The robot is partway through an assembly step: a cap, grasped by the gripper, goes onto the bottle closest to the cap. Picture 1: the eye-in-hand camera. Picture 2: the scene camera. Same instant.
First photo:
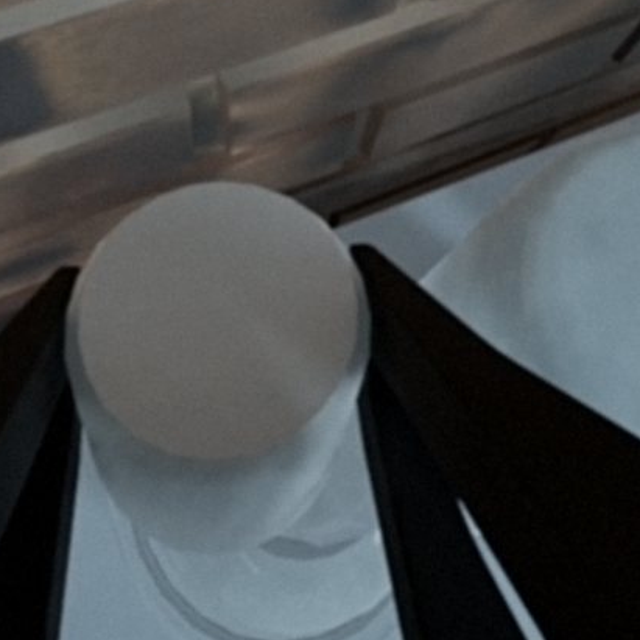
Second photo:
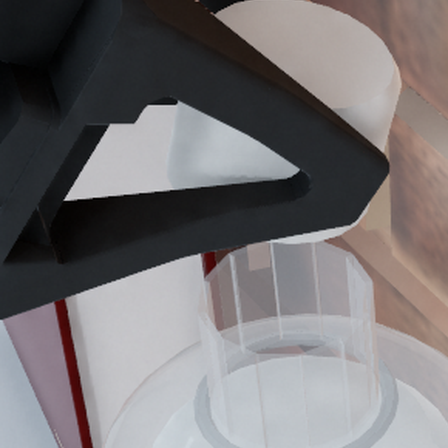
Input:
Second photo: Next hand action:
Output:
Tilt the cap's back end 14° left and 2° closer to the camera, pivoting on its leading end. Shift the cap 16 mm closer to the camera. Then push it straight on.
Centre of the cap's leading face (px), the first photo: (216, 401)
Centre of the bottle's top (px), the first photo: (318, 425)
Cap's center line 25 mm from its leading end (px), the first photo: (217, 322)
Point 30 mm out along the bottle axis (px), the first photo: (345, 405)
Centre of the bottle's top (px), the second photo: (285, 296)
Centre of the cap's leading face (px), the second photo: (269, 178)
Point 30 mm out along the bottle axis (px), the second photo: (272, 174)
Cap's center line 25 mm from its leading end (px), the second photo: (292, 70)
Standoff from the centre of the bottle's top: 15 mm
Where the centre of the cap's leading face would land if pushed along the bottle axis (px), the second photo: (275, 237)
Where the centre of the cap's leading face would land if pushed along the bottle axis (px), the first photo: (216, 411)
